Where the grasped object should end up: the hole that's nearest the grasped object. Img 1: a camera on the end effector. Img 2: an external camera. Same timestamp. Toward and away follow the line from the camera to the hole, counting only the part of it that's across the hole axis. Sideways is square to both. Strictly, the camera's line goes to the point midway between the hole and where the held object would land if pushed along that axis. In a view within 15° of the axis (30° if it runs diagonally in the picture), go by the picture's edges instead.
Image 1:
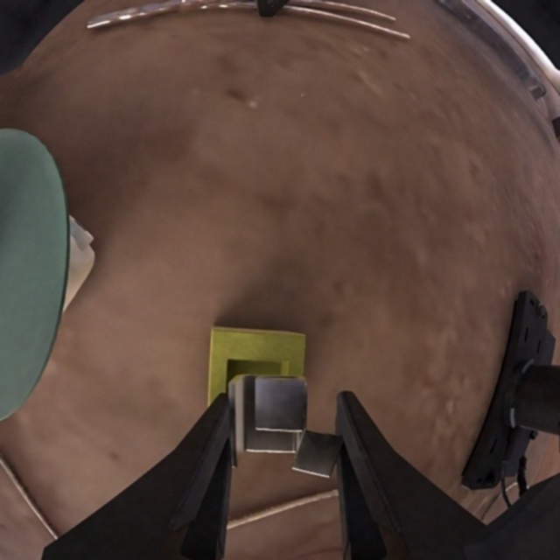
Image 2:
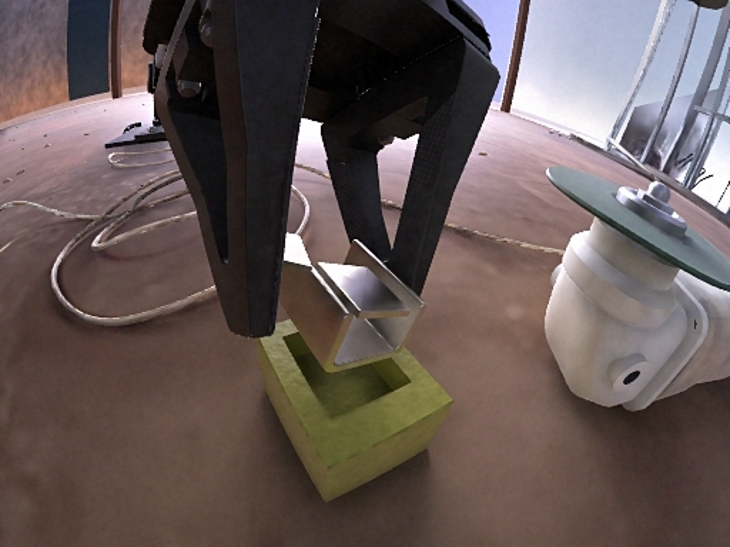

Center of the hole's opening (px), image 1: (256, 397)
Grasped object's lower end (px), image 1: (270, 413)
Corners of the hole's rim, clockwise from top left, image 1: (227, 358), (288, 361), (284, 430), (224, 430)
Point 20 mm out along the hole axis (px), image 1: (265, 411)
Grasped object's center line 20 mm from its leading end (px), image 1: (267, 431)
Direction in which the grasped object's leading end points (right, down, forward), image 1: [0.02, 0.17, 0.98]
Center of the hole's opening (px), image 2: (344, 359)
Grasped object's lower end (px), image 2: (331, 323)
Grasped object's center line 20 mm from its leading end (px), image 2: (356, 261)
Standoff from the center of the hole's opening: 0.014 m
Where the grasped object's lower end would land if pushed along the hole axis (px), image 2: (329, 356)
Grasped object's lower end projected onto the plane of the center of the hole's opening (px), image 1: (263, 403)

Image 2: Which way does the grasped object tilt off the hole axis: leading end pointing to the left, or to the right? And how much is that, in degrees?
Left, 14 degrees

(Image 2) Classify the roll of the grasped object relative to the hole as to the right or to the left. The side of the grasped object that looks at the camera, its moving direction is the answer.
Right

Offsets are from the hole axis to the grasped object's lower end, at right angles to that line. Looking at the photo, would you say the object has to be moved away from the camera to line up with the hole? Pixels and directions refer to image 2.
No

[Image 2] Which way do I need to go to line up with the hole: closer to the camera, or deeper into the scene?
Closer to the camera.

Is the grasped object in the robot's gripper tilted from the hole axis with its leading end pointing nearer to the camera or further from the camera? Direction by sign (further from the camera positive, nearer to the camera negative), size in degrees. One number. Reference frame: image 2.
-7

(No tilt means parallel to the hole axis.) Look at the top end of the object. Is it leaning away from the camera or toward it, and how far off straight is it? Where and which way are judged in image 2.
Away from the camera, 7 degrees
